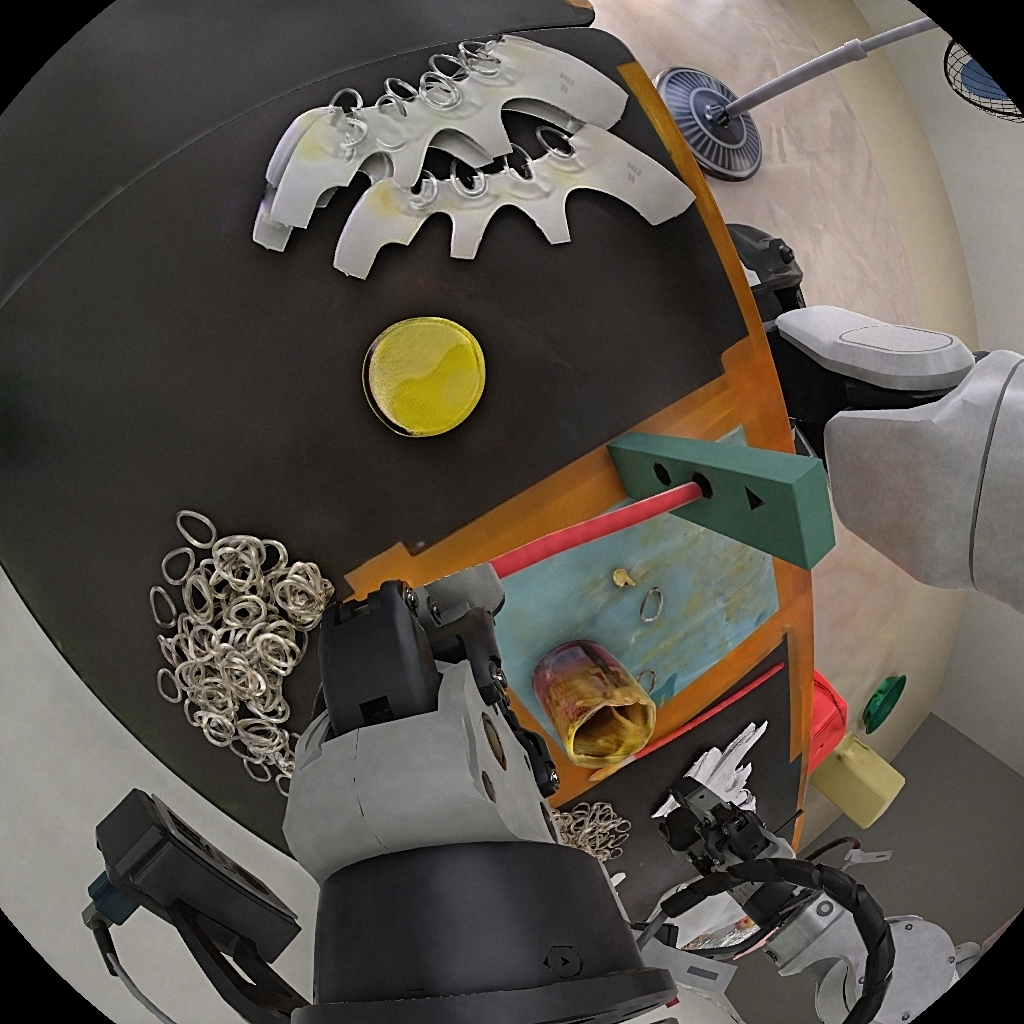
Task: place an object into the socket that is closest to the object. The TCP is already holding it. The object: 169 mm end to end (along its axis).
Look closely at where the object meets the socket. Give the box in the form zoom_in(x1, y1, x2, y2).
zoom_in(640, 430, 740, 530)
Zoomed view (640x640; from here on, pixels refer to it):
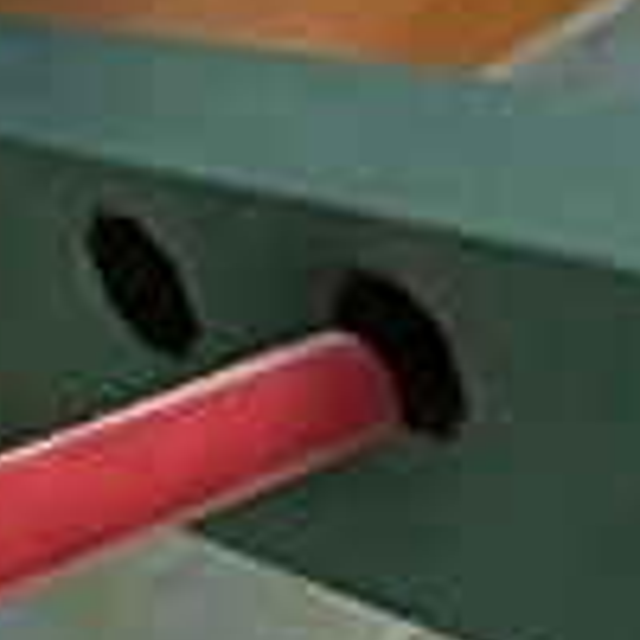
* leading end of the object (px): [362, 381]
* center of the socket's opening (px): [398, 354]
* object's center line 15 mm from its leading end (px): [208, 456]
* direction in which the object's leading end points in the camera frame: [0.91, -0.38, 0.17]
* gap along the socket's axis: 1.1 mm
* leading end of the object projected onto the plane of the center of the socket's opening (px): [372, 374]
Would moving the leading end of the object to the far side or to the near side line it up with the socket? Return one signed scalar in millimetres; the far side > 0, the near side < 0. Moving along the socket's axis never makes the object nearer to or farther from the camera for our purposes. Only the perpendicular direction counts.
-5.2
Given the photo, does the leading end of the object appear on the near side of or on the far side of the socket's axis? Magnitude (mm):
5.2 mm to the far side
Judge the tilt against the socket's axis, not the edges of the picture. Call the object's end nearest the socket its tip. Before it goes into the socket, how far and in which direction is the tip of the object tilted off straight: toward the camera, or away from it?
5° away from the camera
